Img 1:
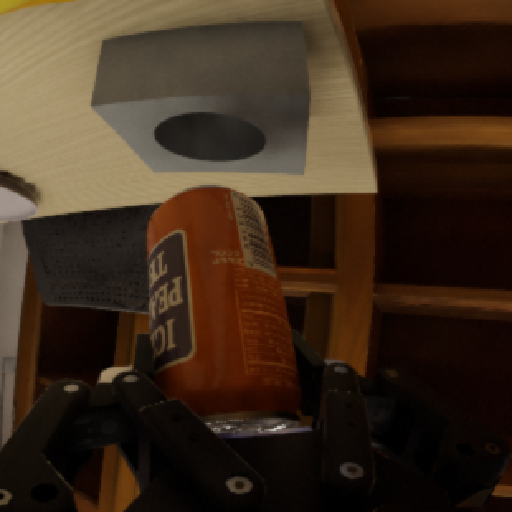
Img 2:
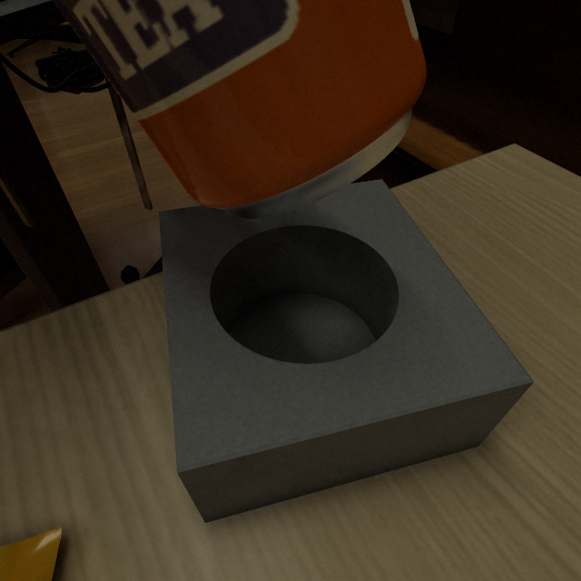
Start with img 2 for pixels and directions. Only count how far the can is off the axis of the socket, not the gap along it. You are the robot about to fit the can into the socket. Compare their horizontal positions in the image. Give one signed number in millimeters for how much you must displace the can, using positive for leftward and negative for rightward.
+0.9 mm
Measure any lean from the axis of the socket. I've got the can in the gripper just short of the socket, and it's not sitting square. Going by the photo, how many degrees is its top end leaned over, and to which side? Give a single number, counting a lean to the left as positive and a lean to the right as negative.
28°
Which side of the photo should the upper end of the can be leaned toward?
The right.
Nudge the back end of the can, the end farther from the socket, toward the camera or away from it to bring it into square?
Toward the camera
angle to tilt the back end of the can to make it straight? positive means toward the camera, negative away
+8°
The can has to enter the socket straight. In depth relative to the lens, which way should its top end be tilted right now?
Toward the lens
